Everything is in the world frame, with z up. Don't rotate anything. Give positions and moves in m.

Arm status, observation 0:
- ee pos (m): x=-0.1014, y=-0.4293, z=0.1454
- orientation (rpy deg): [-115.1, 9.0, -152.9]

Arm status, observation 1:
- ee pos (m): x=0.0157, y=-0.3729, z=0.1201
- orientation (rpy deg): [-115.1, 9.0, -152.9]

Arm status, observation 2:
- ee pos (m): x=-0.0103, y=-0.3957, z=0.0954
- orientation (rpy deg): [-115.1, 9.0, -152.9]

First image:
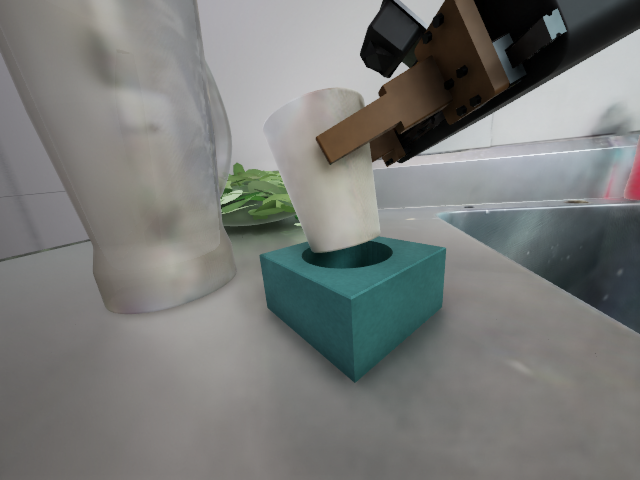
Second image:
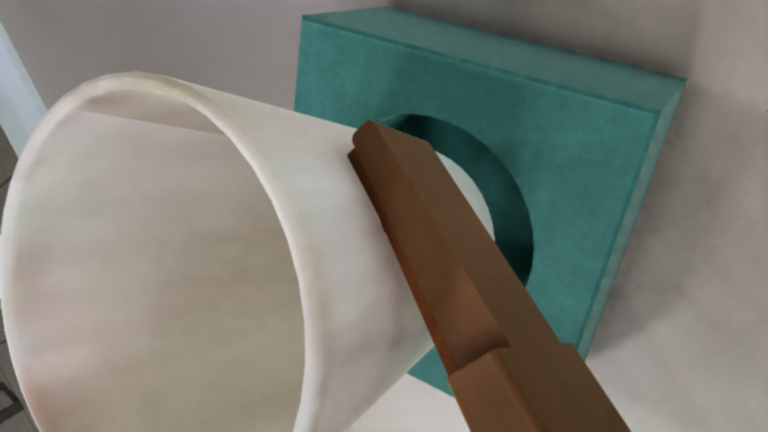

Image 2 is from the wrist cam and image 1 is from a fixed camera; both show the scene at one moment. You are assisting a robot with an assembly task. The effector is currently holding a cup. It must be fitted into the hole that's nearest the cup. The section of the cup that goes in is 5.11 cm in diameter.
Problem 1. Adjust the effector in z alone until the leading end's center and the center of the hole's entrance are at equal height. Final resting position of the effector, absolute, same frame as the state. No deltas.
x=-0.0103, y=-0.3957, z=0.0895
